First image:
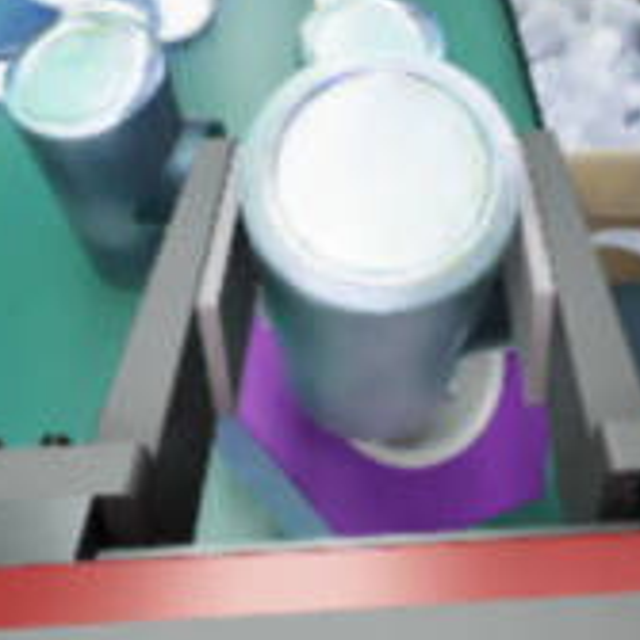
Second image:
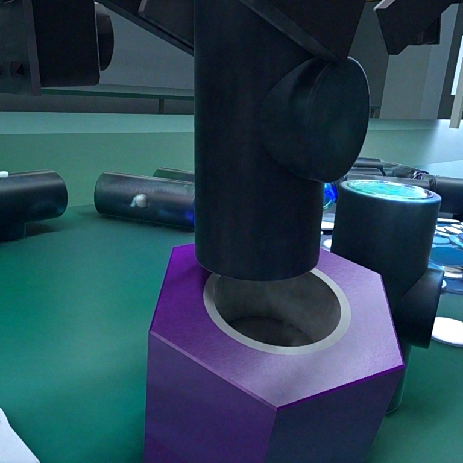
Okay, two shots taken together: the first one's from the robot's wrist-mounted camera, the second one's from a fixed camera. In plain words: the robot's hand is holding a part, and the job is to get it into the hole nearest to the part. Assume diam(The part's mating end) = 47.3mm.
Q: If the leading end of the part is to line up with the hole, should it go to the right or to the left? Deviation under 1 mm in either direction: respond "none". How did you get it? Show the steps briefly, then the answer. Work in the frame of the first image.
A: Leading end at (371, 342), hole at (411, 351)
Gap along the axis ≈ 10.2 mm
Pushed straight in, it lands at (361, 348)
Its miss has a component of 49.5 px to the left
Scale that way ≈ 3.46 px/mm
Offset = 49.5 / 3.46 = 14.3 mm
Answer: right
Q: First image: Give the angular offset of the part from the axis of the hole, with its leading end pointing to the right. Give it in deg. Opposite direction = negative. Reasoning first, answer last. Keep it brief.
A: Leading end at (371, 342)
50 mm back along its center line: (375, 281)
If it were straight, that would be at (430, 302)
The difference has a component of 53.4 px to the left
At about 4.35 px/mm, that's 53.4 / 4.35 = 12.3 mm
Its back end leans asin(12.3 / 50) = 14° that way, so its leading end points to the right
Answer: +14
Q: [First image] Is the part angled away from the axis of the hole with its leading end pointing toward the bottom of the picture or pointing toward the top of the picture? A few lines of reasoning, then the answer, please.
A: Leading end at (371, 342)
50 mm back along its center line: (375, 281)
If it were straight, that would be at (430, 302)
The difference has a component of 18.2 px toward the top of the picture
At about 4.74 px/mm, that's 18.2 / 4.74 = 3.8 mm
Its back end leans asin(3.8 / 50) = 4° that way, so its leading end points toward the bottom of the picture
Answer: down
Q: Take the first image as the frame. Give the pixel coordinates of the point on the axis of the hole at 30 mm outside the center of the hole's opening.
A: (446, 331)
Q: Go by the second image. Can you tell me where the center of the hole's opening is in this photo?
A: (277, 299)
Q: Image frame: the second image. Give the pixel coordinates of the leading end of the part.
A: (256, 258)
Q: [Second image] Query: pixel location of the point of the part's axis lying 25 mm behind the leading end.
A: (258, 195)
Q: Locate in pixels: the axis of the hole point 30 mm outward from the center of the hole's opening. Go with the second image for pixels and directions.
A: (290, 234)
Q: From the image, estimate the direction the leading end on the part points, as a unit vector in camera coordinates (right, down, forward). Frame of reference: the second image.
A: [-0.02, 0.94, 0.34]
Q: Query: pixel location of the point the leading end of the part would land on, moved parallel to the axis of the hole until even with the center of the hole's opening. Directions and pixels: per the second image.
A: (252, 278)
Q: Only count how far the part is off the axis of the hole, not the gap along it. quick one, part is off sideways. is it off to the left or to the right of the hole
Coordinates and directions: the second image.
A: to the left
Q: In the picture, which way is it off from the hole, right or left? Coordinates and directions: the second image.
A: left
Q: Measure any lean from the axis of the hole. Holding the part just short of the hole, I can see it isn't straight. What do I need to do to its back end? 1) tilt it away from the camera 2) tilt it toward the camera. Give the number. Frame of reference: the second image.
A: 2
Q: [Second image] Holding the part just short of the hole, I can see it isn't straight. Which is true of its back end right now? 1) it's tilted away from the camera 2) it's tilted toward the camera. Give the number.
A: 1
